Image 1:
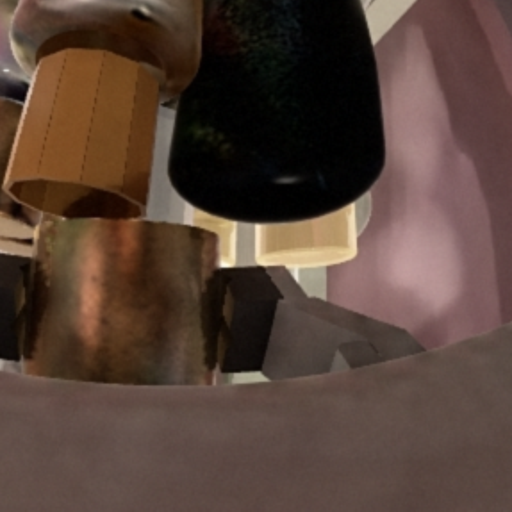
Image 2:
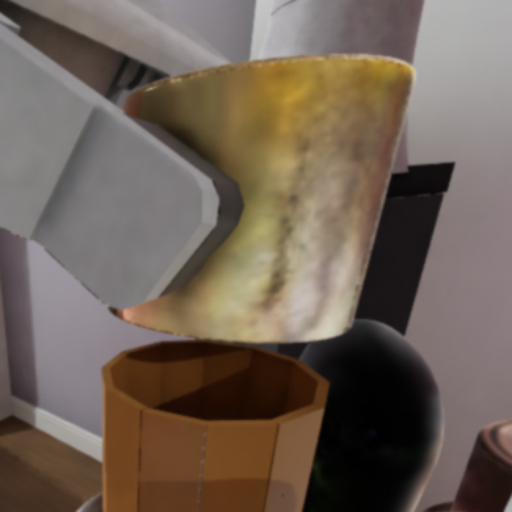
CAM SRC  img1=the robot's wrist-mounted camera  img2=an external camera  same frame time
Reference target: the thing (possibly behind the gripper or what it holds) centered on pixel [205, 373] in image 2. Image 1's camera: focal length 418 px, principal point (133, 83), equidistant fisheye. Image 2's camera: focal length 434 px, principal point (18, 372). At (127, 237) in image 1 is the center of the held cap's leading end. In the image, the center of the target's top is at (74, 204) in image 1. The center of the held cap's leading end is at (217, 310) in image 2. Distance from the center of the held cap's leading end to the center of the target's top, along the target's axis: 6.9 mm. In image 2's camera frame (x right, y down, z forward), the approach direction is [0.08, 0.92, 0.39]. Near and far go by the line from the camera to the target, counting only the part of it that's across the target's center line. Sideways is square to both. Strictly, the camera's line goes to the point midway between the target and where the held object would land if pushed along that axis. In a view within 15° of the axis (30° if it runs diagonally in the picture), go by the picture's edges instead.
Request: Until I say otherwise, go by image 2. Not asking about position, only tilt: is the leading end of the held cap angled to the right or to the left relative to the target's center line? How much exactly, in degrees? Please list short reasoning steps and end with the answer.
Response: Leading end at (217, 310)
30 mm back along its center line: (247, 125)
If it were straight, that would be at (236, 125)
The difference has a component of 10.8 px to the right
At about 7.13 px/mm, that's 10.8 / 7.13 = 1.5 mm
Its tail end leans asin(1.5 / 30) = 3° that way, so its leading end points to the left
Answer: Left, 3°
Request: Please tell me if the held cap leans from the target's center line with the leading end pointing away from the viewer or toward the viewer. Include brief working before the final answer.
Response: If it were straight, the held cap would be seen about 75° from end-on
It's seen about 77° from end-on
Its tail end leans 77 - 75 = 2° away from the viewer, so its leading end points toward the viewer
Answer: Toward
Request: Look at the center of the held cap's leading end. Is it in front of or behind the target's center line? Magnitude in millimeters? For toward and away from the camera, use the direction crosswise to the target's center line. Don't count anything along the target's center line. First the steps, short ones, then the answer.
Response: Image 2: leading end at (217, 310), target at (205, 373)
Image 1: leading end at (127, 237), target at (74, 204)
Let g be the gap along the axis, d the offset away from image 2's camera, and s the offset to the right in image 2
s ≈ 0.9 mm
In image 2 it looks 11.6 mm out along the axis: 0.92 g + 0.39 d = 11.6
In image 1 it looks 12.5 mm across the axis (right is positive): 0.9 d + 0.44 s = 12.5
Solving: g = 6.9 mm, d = 13.4 mm
Answer: Behind, 13.4 mm
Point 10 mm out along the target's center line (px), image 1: (67, 246)
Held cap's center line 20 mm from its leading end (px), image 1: (122, 328)
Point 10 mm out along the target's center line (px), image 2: (211, 314)
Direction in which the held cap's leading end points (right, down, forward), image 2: [0.02, 0.93, 0.37]
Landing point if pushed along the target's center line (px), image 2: (214, 346)
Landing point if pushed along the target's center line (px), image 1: (131, 207)
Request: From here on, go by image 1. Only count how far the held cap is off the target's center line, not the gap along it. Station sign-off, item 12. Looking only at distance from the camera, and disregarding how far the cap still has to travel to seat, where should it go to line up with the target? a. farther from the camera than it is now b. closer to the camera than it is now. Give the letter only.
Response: a
